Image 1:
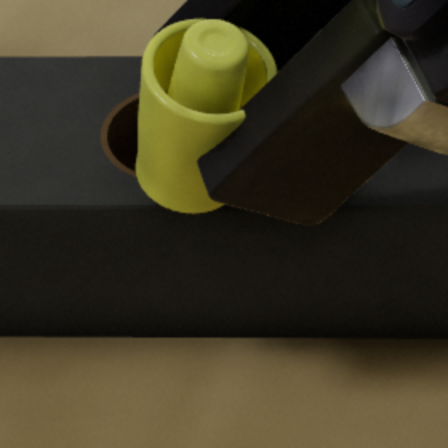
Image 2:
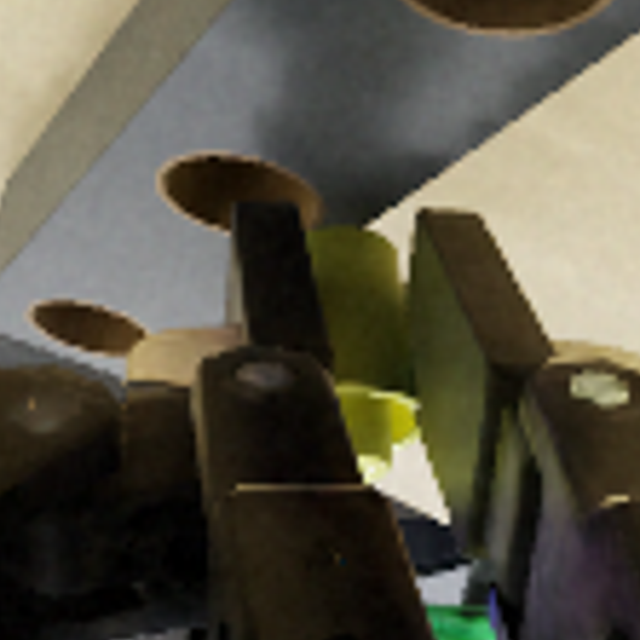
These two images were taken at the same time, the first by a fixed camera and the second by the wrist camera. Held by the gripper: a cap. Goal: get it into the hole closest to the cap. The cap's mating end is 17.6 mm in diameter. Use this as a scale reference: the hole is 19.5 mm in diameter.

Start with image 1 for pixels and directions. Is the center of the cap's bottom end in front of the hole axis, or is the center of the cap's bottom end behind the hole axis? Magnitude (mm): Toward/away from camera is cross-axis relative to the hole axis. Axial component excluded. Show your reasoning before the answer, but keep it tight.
Image 1: leading end at (187, 171), hole at (174, 133)
Image 2: leading end at (337, 259), hole at (239, 197)
Let g be the gap along the axis, d the offset away from image 1's camera, and s the offset to the right in image 1
s ≈ 1.6 mm
In image 1 it looks -5.5 mm out along the axis: 0.75 g + 0.66 d = -5.5
In image 2 it looks 13.4 mm across the axis (right is positive): -0.97 d + 0.24 s = 13.4
Solving: g = 4.5 mm, d = -13.4 mm
Answer: 13.4 mm in front
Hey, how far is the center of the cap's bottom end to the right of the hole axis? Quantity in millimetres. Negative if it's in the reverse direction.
1.6
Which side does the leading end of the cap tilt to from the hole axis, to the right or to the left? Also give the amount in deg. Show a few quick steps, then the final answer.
Leading end at (187, 171)
20 mm back along its center line: (207, 80)
If it were straight, that would be at (182, 62)
The difference has a component of 24.9 px to the right
At about 7.35 px/mm, that's 24.9 / 7.35 = 3.4 mm
Its back end leans asin(3.4 / 20) = 10° that way, so its leading end points to the left
Answer: 10° left
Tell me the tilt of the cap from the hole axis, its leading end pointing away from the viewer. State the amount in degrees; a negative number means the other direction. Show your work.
Leading end at (187, 171)
20 mm back along its center line: (207, 80)
If it were straight, that would be at (182, 62)
The difference has a component of 16.0 px toward the viewer
At about 4.73 px/mm, that's 16.0 / 4.73 = 3.4 mm
Its back end leans asin(3.4 / 20) = 10° that way, so its leading end points away from the viewer
Answer: 10
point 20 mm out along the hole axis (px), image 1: (168, 26)
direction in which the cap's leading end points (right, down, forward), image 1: [-0.13, 0.66, 0.73]
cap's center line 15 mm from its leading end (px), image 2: (345, 368)
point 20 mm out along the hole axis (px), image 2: (205, 344)
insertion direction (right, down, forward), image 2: [0.24, -0.86, 0.46]
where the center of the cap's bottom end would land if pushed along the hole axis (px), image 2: (343, 227)
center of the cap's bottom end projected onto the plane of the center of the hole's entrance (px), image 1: (188, 195)
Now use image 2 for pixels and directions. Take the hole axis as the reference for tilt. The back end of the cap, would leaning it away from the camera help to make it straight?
Yes
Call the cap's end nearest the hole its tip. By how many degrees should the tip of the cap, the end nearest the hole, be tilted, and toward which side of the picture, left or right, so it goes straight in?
12° to the right
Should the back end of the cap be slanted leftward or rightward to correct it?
It should be slanted leftward.
